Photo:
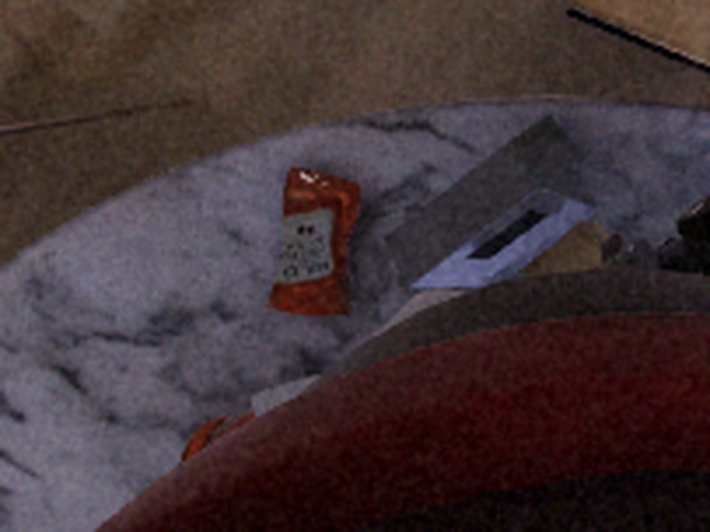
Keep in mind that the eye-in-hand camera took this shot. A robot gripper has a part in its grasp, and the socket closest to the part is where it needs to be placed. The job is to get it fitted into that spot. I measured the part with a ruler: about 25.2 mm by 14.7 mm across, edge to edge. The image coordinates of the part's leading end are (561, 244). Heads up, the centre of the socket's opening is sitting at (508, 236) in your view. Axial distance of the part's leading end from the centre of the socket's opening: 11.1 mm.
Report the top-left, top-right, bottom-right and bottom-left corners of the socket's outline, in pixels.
(464, 258), (529, 210), (549, 214), (488, 259)
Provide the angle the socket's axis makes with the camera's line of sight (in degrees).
72.7
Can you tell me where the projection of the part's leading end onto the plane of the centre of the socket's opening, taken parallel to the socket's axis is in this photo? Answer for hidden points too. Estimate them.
(544, 215)
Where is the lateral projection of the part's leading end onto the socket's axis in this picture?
(524, 266)
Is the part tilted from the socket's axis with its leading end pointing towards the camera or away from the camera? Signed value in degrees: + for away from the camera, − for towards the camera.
1.9
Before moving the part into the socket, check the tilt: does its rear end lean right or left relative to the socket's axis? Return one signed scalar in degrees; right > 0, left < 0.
1.0
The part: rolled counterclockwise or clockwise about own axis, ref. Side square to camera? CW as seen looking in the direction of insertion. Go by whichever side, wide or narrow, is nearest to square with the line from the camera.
Counterclockwise
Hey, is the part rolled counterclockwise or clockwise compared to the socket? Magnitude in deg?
4.7 deg counterclockwise
